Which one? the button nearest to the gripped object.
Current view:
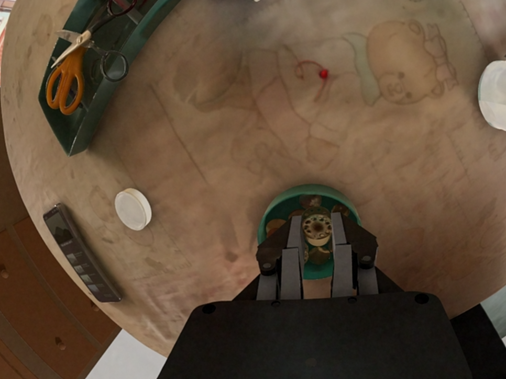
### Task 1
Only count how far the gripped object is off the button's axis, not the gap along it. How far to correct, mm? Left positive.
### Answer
4.4 mm
